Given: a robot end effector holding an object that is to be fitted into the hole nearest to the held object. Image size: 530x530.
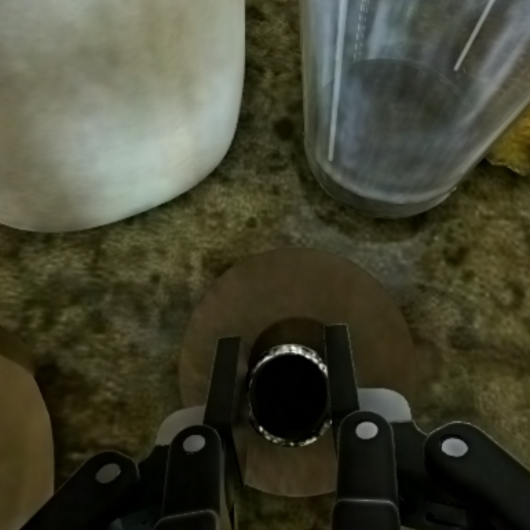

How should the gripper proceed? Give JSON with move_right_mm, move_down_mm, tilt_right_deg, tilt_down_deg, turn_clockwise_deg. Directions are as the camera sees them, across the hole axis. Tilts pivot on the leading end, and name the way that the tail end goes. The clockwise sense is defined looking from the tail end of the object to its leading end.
{"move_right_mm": 3.1, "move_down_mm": -5.3, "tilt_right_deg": 8, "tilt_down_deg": 4, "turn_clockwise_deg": 0}
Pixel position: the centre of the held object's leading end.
(291, 390)
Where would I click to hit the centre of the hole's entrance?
(297, 367)
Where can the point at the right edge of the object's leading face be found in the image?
(336, 391)
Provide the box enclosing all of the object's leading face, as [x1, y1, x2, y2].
[246, 343, 336, 439]
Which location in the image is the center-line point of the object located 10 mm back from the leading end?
(289, 395)
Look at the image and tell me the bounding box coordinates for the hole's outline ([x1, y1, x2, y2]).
[248, 316, 347, 420]
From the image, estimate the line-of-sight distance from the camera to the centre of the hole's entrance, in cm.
19.4 cm
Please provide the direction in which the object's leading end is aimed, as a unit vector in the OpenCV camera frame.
[0.11, 0.25, 0.96]
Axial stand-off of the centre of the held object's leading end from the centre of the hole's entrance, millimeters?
Hard to tell when looking along the axis: probably 2 to 22 mm. A look from the side would settle it.
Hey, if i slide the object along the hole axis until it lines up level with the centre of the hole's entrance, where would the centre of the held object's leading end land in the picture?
(288, 384)
